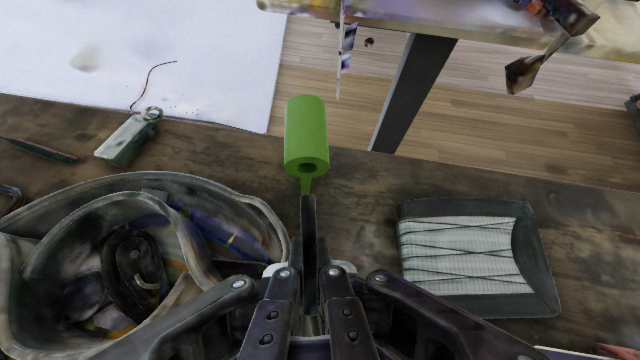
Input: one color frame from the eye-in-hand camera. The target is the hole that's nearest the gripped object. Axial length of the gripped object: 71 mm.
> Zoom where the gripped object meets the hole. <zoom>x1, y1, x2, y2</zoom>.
<zoom>230, 130, 370, 270</zoom>
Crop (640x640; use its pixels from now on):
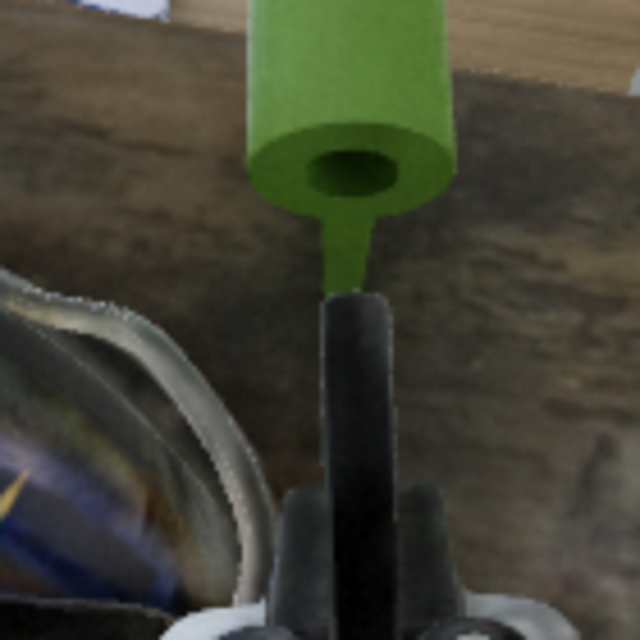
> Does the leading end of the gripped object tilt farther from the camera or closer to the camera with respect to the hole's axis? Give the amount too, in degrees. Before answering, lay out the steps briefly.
If it were straight, the gripped object would be seen about 68° from end-on
It's seen about 78° from end-on
Its rear end leans 78 - 68 = 10° farther from the camera, so its leading end points closer to the camera
Answer: 10° closer
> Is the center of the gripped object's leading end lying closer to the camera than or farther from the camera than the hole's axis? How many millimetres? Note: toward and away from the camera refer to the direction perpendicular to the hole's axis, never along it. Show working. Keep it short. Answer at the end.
Leading end at [355, 296], hole at [351, 174]
Gap along the axis ≈ 18.6 mm
Pushed straight in, it lands at [352, 183]
Its miss has a component of 8.6 px farther from the camera
Scale that way ≈ 3.12 px/mm
Offset = 8.6 / 3.12 = 2.8 mm
Answer: 2.8 mm farther
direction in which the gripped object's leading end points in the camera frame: [-0.04, -0.97, 0.26]
